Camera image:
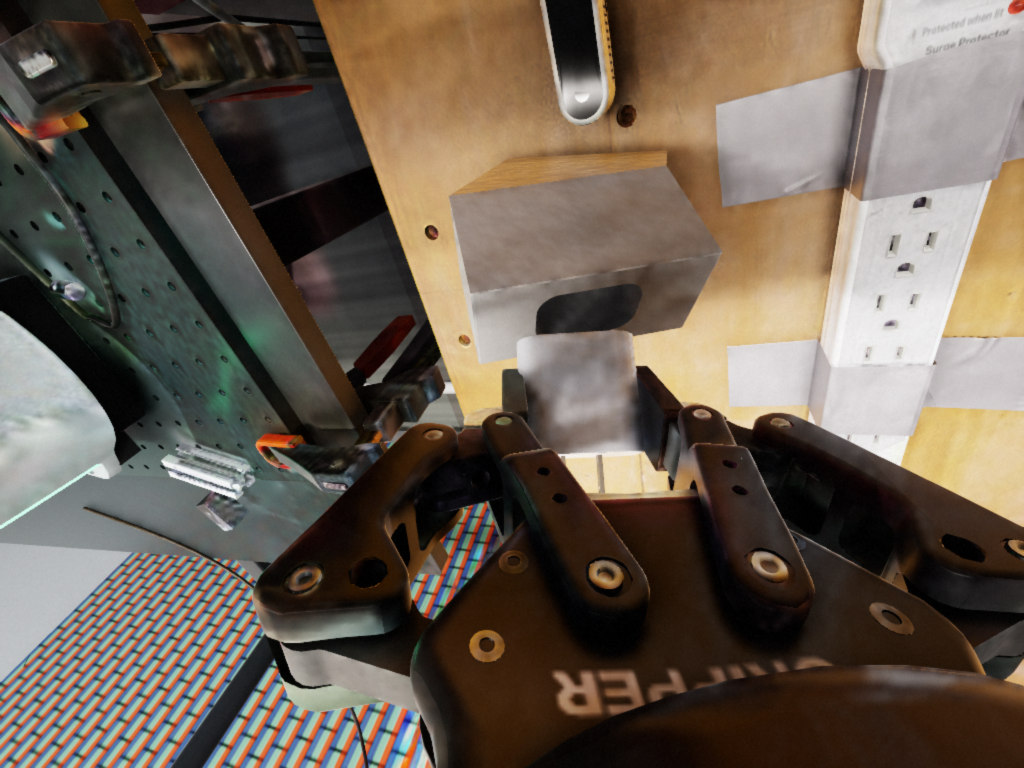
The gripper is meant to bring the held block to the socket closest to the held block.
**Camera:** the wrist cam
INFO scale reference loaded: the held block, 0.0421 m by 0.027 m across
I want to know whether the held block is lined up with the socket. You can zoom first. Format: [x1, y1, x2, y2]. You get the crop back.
[430, 290, 720, 580]
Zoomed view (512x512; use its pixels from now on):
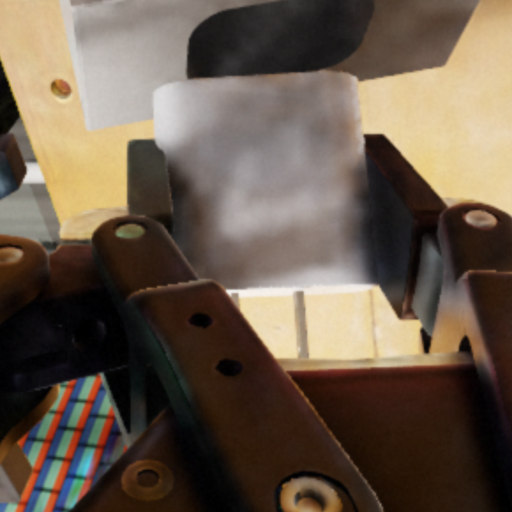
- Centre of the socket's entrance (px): (278, 41)
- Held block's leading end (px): (252, 95)
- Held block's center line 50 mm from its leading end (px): (269, 336)
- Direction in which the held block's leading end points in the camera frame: [-0.03, -0.97, 0.22]
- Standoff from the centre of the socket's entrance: 16 mm
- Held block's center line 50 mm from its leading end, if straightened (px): (330, 316)
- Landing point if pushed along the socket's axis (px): (233, 39)
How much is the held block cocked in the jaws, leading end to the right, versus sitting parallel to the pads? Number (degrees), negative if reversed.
0
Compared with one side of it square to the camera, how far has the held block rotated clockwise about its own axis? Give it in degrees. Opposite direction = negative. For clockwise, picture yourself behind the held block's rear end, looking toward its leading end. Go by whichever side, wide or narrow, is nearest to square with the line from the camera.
+4
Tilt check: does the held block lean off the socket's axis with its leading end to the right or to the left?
Right
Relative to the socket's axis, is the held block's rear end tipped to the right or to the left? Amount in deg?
Left, 15°
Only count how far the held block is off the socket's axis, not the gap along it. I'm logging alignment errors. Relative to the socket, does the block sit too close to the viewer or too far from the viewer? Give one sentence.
It sits too close to the viewer.
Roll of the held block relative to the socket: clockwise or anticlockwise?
Anticlockwise
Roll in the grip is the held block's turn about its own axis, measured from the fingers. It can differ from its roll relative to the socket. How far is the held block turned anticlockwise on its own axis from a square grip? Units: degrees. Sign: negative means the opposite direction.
+6
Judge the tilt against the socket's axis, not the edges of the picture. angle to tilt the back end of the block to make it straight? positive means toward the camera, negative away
+14°
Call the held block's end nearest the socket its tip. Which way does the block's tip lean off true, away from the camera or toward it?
Toward
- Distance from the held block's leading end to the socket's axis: 12 mm
